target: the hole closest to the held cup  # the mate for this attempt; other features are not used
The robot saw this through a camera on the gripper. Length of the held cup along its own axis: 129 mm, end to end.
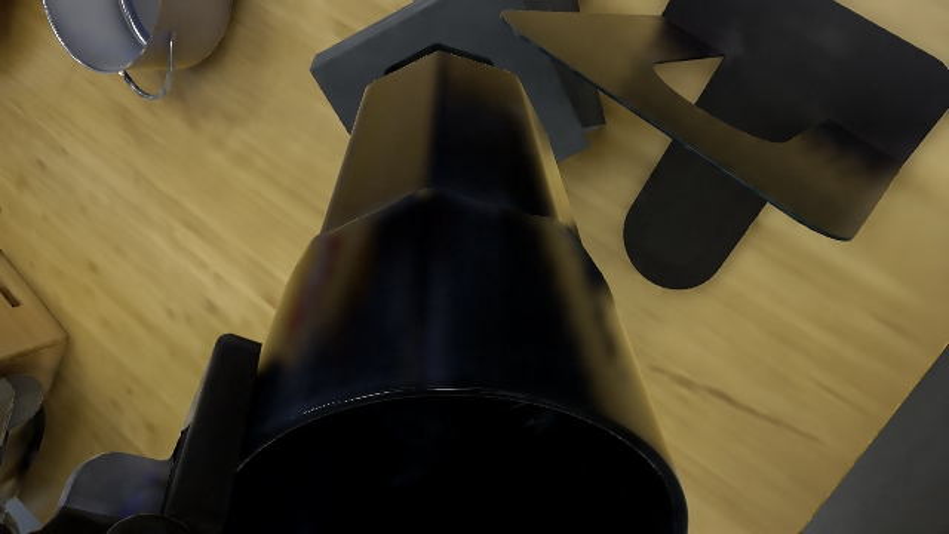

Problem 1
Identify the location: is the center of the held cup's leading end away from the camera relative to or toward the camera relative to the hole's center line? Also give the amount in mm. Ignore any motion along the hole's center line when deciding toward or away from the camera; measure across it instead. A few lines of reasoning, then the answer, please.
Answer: Leading end at x=447, y=142, hole at x=442, y=115
Gap along the axis ≈ 104.6 mm
Pushed straight in, it lands at x=439, y=48
Its miss has a component of 67.1 px toward the camera
Scale that way ≈ 2.44 px/mm
Offset = 67.1 / 2.44 = 27.5 mm
Answer: toward, 27.5 mm
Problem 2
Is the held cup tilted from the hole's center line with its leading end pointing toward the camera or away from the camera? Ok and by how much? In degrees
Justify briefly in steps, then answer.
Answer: If it were straight, the held cup would be seen about 21° from end-on
It's seen about 30° from end-on
Its back end leans 30 - 21 = 9° away from the camera, so its leading end points toward the camera
Answer: toward, 9 deg
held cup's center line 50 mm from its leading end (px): x=447, y=250
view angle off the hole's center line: 19 deg
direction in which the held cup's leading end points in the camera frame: [-0.02, -0.63, 0.78]
